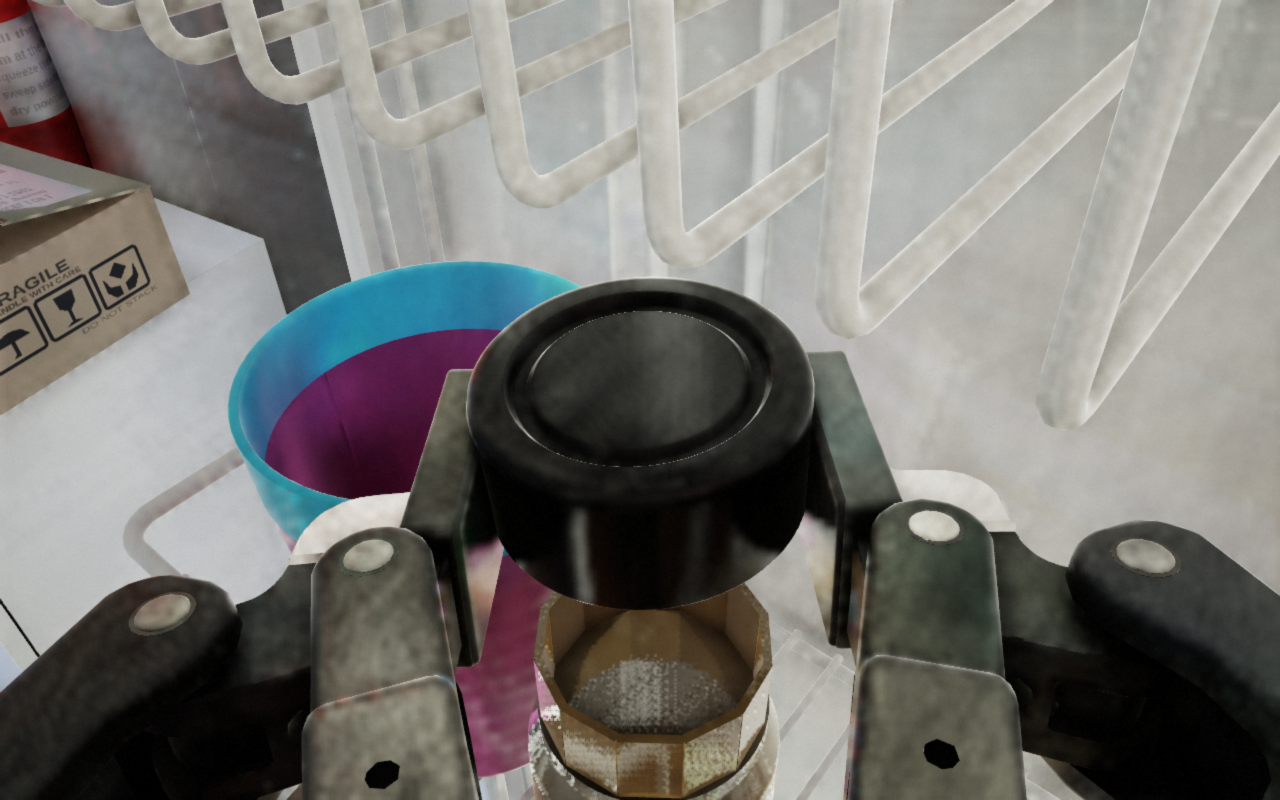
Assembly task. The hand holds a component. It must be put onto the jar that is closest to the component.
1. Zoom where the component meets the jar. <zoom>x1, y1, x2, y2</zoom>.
<zoom>290, 230, 860, 800</zoom>
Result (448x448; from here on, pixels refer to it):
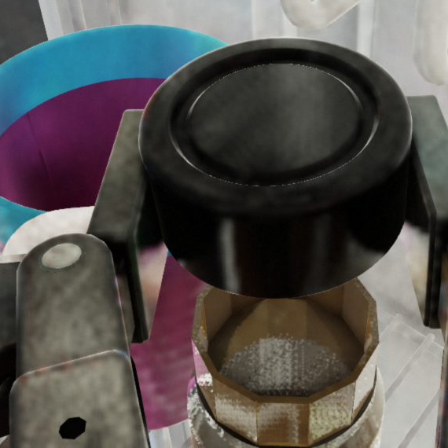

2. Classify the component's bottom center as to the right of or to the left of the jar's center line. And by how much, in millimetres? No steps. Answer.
left, 1 mm

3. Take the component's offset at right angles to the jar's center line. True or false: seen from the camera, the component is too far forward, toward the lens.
False

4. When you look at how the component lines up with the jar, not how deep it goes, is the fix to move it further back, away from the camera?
No

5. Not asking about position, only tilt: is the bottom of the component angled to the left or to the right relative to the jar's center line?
right

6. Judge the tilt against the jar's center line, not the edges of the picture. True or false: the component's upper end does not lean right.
true

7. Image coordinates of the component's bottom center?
[281, 197]

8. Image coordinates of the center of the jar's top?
[284, 318]

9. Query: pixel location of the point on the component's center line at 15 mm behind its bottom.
[275, 133]

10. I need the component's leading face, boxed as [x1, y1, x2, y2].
[157, 116, 407, 299]

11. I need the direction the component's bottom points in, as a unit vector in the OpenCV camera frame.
[0.07, 0.74, 0.67]

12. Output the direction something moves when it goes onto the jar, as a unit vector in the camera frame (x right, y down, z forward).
[0.01, 0.77, 0.64]

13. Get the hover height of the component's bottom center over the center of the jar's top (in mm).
32 mm

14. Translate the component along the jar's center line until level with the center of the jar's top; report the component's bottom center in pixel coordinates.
[281, 311]
